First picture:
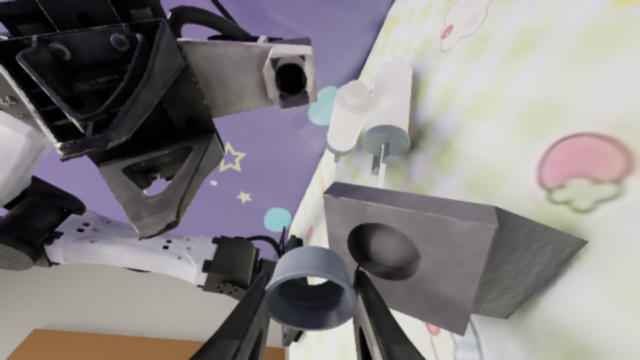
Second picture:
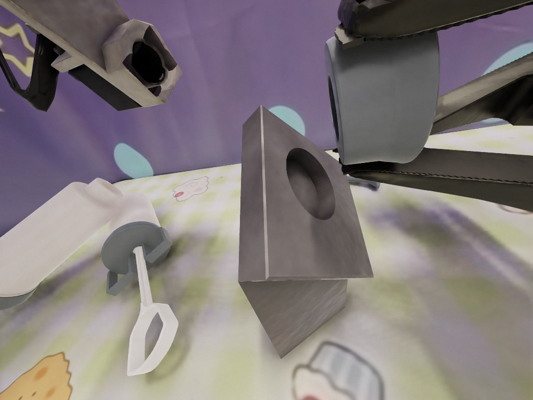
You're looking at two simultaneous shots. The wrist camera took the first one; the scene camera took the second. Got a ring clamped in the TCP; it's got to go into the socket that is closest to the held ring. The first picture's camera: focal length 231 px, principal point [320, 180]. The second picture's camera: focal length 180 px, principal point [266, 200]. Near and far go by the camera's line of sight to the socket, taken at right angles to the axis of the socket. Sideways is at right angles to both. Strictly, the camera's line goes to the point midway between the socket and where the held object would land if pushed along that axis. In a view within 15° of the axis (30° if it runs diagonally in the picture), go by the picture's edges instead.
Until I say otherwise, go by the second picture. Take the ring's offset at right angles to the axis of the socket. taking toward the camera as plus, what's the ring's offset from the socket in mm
+15.9 mm
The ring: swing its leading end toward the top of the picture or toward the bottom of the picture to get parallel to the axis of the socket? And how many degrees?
19 degrees down
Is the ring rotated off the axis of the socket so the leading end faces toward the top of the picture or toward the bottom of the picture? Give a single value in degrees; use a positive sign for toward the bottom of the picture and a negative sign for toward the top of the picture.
-19
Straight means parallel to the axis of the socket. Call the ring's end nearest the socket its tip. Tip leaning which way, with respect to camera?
Toward the camera.
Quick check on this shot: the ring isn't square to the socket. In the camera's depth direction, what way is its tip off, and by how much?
Toward the camera, 20°
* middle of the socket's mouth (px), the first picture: [381, 252]
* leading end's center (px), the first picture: [312, 271]
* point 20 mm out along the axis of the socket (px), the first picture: [368, 286]
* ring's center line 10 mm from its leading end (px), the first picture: [310, 292]
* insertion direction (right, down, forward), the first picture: [0.47, -0.44, 0.76]
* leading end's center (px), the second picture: [333, 110]
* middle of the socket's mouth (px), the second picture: [313, 182]
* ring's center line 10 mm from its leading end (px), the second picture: [374, 97]
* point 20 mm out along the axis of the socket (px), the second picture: [358, 159]
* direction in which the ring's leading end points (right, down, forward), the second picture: [-0.92, 0.16, 0.35]
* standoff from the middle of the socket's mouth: 24.4 mm
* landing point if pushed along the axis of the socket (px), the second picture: [273, 155]
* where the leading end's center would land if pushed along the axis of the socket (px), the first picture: [335, 235]
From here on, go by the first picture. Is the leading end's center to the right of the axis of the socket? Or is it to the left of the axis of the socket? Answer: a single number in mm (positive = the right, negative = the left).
-22.8
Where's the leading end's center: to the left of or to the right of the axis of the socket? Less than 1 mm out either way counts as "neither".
left
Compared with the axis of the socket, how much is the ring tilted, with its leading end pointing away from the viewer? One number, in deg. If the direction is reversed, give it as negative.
8
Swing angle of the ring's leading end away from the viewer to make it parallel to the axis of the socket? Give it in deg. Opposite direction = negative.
-8
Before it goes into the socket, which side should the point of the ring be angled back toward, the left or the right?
It should be angled back toward the right.
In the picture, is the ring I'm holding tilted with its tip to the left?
Yes
